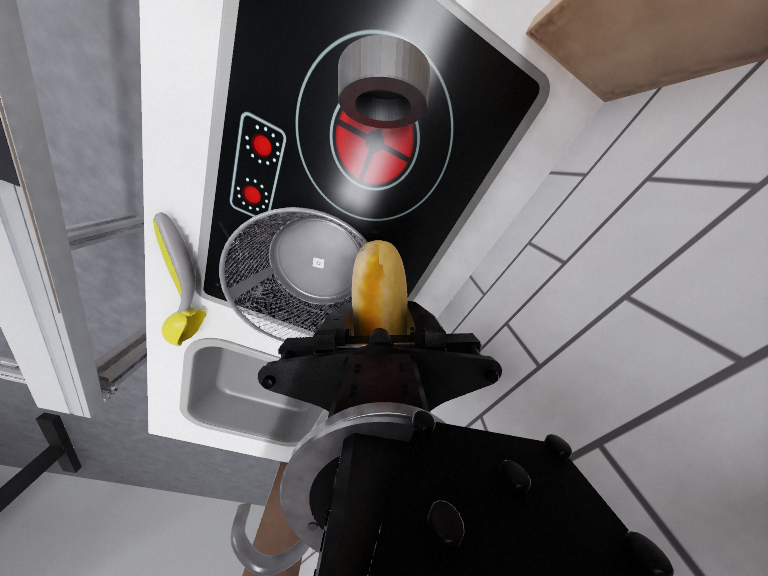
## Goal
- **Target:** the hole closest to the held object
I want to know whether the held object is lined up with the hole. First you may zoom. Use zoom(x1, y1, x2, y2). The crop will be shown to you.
zoom(190, 50, 570, 430)
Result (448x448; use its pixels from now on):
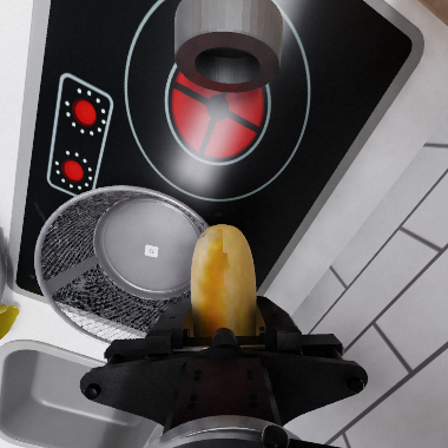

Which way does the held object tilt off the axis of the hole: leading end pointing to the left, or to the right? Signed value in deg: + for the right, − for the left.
-4

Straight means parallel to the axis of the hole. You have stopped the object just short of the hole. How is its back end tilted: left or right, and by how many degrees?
Right, 4°

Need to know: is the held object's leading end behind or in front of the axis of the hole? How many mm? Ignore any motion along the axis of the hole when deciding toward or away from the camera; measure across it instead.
Behind, 8 mm
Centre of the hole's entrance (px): (227, 67)
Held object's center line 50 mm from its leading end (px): (224, 313)
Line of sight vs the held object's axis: 90°
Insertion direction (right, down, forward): [0.05, -0.98, -0.21]
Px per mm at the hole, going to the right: 2.2
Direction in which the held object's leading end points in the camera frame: [-0.03, -0.98, -0.21]
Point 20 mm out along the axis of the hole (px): (225, 117)
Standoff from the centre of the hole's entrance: 68 mm
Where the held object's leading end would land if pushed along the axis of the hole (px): (227, 77)
